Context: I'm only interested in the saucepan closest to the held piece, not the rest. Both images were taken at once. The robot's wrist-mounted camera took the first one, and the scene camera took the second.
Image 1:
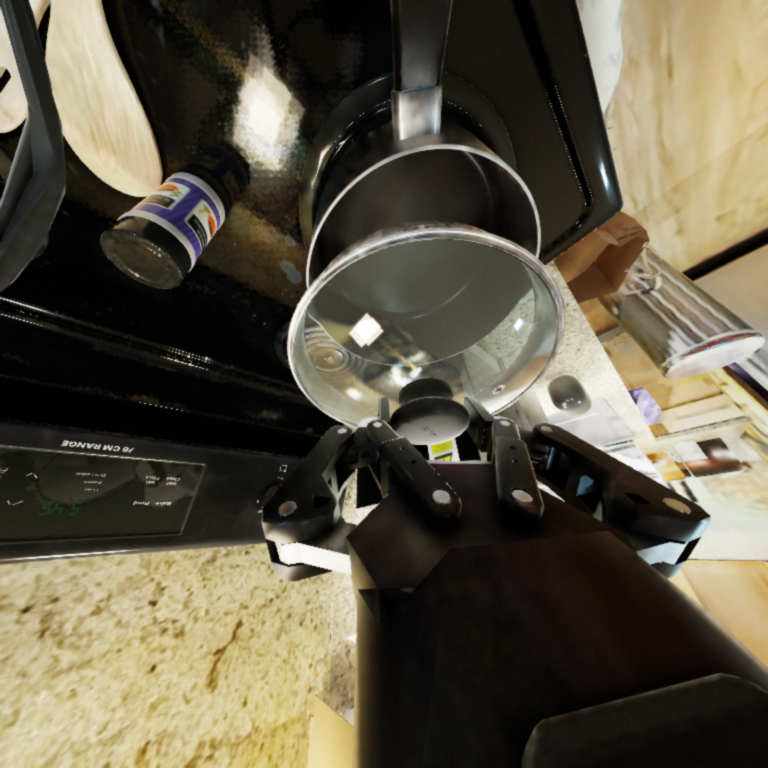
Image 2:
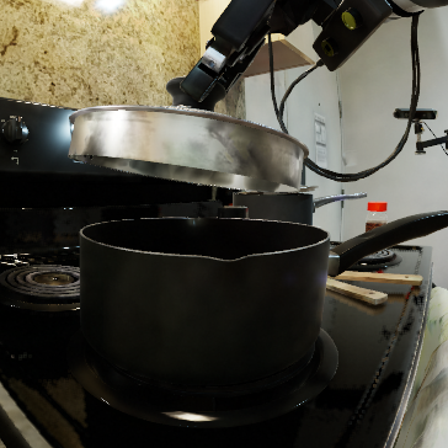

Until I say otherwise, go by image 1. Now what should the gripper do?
Swing the held piece's rear end 8° farther from the camera, pivoting on its leading end. Move the held piece 11.9 mm right and 17.5 mm closer to the camera. Then slide it straight in.
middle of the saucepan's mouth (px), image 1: (418, 298)
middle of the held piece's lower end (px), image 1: (415, 349)
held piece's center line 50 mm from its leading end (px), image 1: (422, 392)
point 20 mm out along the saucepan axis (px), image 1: (421, 312)
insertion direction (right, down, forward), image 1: [-0.06, -0.84, 0.54]
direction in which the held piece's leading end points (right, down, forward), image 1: [-0.01, -0.76, 0.65]
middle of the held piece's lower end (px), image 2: (183, 177)
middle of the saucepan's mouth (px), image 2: (206, 231)
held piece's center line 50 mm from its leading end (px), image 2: (191, 120)
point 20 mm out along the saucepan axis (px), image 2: (206, 207)
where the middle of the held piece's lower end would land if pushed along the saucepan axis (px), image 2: (182, 230)
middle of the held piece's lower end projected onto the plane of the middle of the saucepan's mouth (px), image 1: (409, 315)
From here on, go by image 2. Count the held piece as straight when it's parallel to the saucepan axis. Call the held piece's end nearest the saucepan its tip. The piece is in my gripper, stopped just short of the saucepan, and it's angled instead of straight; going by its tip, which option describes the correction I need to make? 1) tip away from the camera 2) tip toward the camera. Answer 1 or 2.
1
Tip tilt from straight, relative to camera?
3° toward the camera.
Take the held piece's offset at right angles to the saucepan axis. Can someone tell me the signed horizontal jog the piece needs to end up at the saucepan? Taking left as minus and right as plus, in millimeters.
+20.0 mm
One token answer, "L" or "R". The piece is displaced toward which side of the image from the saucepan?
L
